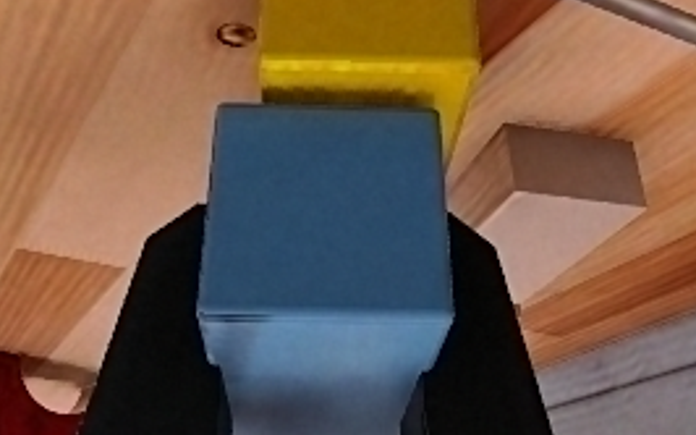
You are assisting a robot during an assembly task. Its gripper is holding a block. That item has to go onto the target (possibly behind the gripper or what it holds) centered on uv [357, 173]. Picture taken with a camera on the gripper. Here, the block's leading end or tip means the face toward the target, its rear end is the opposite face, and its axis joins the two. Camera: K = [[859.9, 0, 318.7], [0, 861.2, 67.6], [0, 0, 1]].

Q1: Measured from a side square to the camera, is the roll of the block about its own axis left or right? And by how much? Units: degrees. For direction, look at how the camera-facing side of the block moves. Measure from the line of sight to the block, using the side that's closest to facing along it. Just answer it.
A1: Right, 2°

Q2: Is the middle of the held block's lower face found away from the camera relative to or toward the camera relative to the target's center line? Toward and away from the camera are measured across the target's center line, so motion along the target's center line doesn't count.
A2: Away

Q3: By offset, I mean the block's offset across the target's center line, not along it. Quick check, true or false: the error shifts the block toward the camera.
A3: False

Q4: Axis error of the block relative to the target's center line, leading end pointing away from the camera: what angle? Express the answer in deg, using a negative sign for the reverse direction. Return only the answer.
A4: 3

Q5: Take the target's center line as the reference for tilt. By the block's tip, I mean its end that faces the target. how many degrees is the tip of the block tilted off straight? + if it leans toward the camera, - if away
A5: -3°
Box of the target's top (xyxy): [254, 61, 485, 250]
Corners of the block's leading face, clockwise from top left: [215, 98], [441, 104], [394, 287], [237, 284]
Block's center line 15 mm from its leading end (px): [320, 302]
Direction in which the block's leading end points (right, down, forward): [0.01, -0.80, 0.60]
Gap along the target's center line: 4 mm
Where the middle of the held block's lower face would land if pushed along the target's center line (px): [321, 187]
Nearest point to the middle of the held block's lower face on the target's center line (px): [357, 196]
